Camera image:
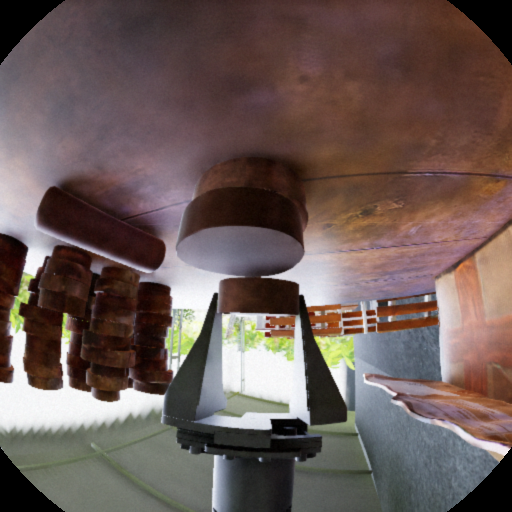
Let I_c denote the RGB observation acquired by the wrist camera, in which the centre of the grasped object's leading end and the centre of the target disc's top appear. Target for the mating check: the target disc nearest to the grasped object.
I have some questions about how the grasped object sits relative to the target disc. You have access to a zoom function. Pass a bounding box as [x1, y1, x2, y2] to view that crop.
[130, 140, 360, 370]
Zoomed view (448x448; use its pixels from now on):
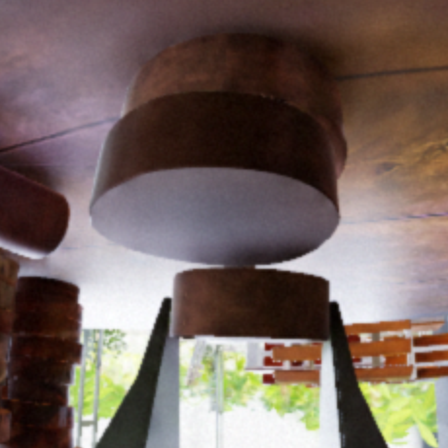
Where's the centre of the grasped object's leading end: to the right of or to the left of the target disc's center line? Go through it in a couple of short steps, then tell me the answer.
Leading end at (250, 283), target disc at (218, 231)
Gap along the axis ≈ 5.3 mm
Pushed straight on, it lands at (250, 268)
Its miss has a component of 31.7 px to the right
Scale that way ≈ 3.43 px/mm
Offset = 31.7 / 3.43 = 9.2 mm
Final answer: Right
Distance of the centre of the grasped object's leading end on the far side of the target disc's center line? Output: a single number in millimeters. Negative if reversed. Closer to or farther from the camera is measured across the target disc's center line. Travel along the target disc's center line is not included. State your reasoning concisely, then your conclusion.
Leading end at (250, 283), target disc at (218, 231)
Gap along the axis ≈ 5.3 mm
Pushed straight on, it lands at (250, 268)
Its miss has a component of 35.9 px further from the camera
Scale that way ≈ 1.05 px/mm
Offset = 35.9 / 1.05 = 34.2 mm
Final answer: 34.2
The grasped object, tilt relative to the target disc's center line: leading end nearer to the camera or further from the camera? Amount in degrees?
Nearer, 5 degrees
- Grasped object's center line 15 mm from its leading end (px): (248, 329)
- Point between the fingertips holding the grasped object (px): (254, 307)
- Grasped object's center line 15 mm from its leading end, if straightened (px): (249, 329)
